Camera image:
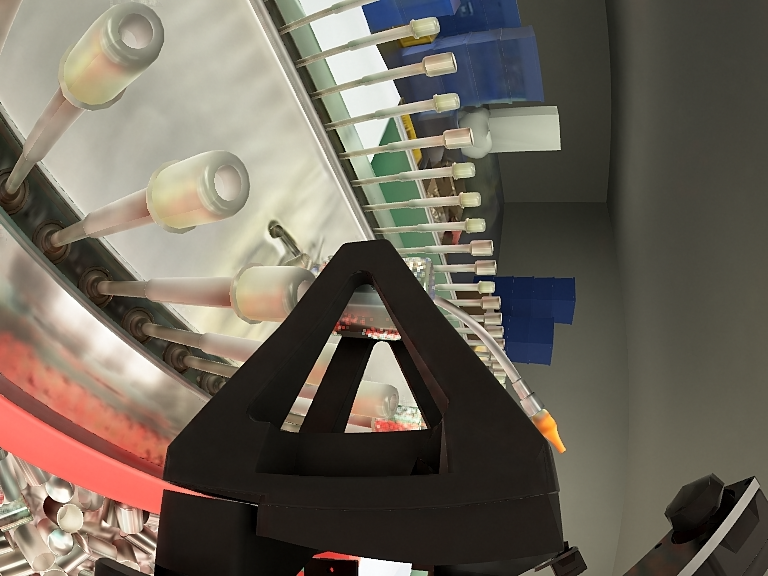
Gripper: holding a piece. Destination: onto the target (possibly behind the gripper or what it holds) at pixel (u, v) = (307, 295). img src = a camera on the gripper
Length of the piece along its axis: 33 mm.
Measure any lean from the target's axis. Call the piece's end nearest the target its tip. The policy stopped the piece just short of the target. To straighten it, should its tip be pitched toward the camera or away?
Its tip should be pitched away from the camera.
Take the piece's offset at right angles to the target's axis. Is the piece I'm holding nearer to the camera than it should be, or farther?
It's nearer than it should be.
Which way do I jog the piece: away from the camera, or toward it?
away
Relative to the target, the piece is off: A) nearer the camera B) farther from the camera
A
